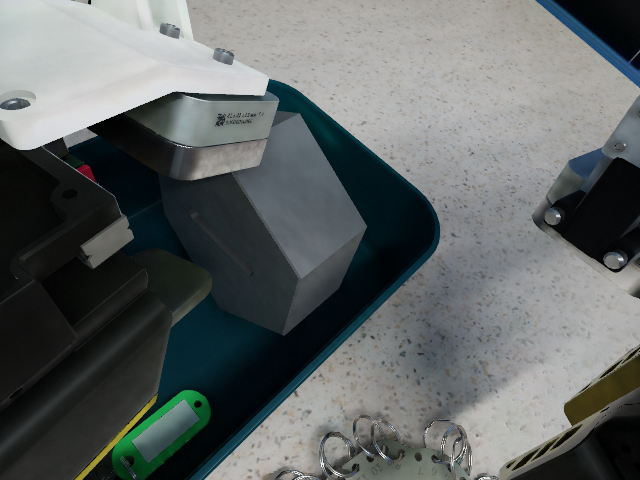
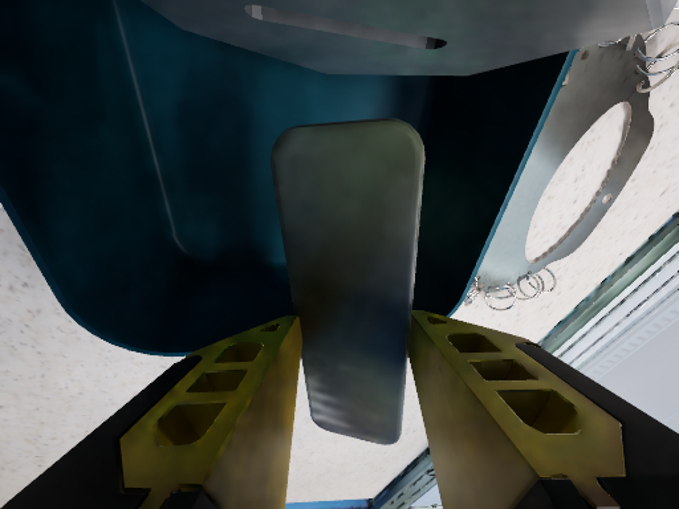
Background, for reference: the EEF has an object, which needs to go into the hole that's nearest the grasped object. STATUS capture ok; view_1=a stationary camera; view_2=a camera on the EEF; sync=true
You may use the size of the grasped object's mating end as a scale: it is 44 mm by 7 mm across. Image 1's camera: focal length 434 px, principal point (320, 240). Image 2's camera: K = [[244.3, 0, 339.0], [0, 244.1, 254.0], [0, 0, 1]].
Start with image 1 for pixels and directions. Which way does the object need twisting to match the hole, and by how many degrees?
Clockwise, 21.7°
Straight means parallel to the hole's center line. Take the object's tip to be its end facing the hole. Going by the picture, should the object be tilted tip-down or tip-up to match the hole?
tip-down
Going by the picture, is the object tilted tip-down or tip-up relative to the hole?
tip-up
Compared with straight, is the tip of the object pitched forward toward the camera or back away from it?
The tip is pitched back away from the camera.
